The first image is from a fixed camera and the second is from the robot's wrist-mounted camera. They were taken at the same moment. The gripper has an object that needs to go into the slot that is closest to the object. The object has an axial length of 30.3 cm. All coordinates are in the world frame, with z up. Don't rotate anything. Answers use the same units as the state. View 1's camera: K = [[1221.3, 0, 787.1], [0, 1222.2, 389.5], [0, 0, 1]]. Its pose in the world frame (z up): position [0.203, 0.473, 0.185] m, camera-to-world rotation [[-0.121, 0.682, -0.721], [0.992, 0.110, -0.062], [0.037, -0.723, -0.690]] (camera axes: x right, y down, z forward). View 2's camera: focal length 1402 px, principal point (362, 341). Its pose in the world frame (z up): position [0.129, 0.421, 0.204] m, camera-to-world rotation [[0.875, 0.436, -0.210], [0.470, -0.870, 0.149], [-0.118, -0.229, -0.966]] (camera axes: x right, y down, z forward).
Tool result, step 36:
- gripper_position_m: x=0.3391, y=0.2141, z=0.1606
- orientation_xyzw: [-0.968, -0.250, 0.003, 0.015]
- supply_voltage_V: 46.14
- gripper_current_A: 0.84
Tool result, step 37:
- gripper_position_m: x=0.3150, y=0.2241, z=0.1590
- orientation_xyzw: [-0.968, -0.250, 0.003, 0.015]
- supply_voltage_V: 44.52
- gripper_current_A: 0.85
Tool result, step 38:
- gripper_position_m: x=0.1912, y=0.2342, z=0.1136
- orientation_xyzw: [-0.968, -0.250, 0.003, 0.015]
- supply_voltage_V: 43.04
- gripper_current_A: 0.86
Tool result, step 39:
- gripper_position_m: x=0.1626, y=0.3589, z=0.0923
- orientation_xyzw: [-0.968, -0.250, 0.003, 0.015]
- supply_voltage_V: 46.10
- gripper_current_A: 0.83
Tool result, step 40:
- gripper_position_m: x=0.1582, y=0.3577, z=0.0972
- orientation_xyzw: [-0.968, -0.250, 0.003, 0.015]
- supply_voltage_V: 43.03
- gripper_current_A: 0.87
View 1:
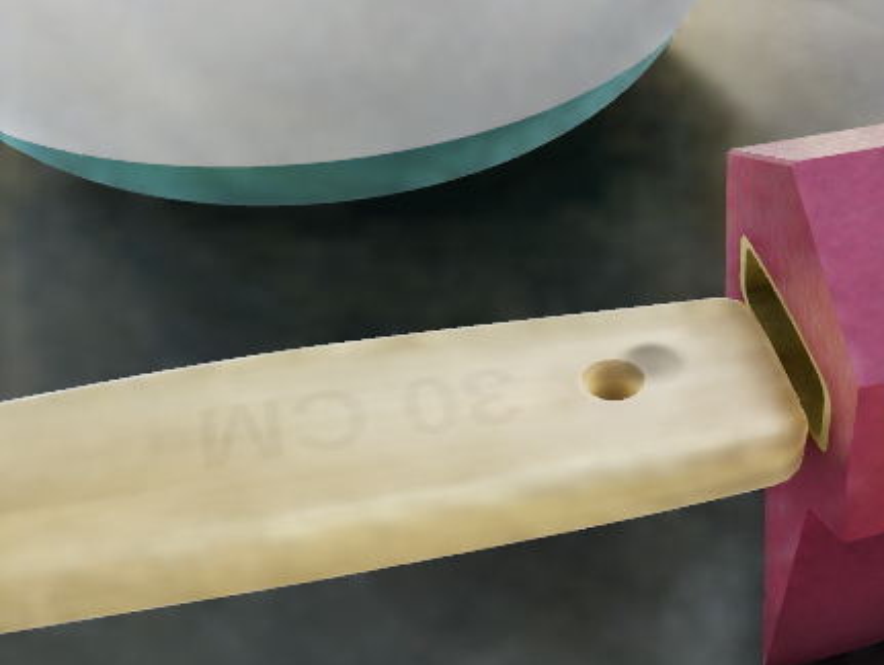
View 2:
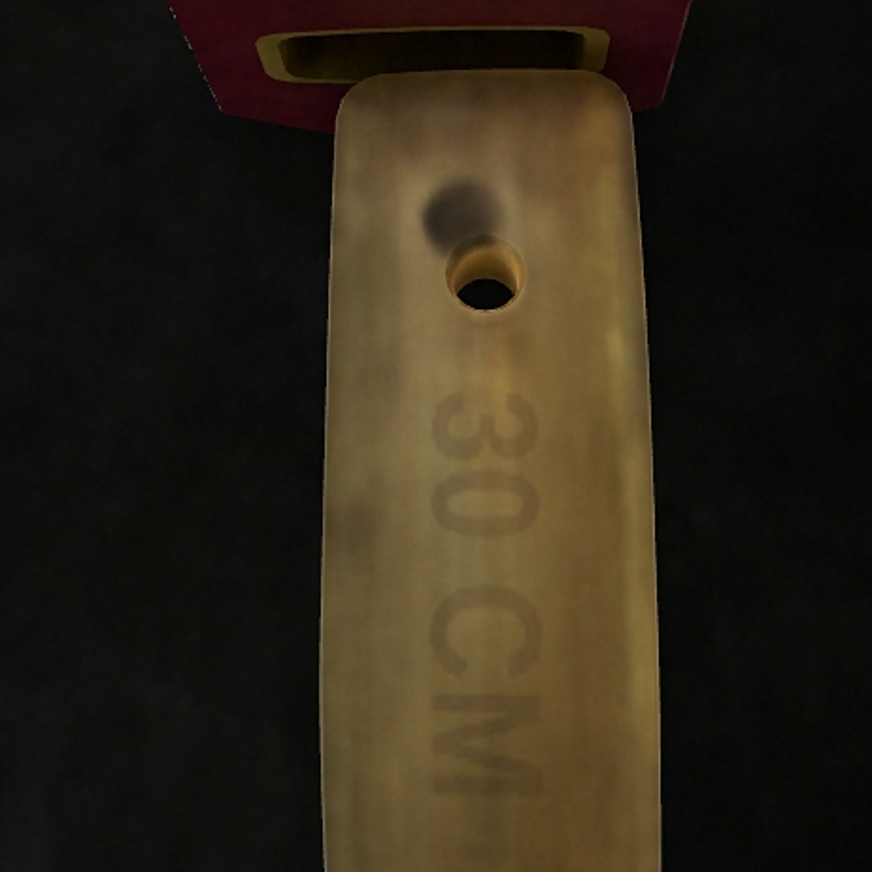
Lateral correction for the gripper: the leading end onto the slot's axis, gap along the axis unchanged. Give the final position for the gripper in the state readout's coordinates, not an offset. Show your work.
Now at x=0.1582, y=0.3577, z=0.0972
Move by x=-0.0037, y=-0.0019, z=0.0024
x: 0.1582 - 0.0037 = 0.1545
y: 0.3577 - 0.0019 = 0.3558
z: 0.0972 + 0.0024 = 0.0996
Final answer: x=0.1545, y=0.3558, z=0.0996
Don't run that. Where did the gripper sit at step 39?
x=0.1626, y=0.3589, z=0.0923
